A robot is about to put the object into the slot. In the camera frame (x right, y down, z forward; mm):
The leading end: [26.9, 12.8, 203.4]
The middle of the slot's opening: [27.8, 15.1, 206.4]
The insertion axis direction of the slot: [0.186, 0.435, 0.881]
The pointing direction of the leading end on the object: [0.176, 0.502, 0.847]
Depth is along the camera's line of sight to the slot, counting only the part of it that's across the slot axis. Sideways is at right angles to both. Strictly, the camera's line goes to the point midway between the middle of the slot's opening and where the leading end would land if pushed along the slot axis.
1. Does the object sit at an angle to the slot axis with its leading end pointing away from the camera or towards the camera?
Towards
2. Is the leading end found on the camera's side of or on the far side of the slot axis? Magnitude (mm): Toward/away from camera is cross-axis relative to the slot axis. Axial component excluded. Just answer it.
Far side, 0.7 mm
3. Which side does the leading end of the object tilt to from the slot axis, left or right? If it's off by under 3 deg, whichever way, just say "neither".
neither
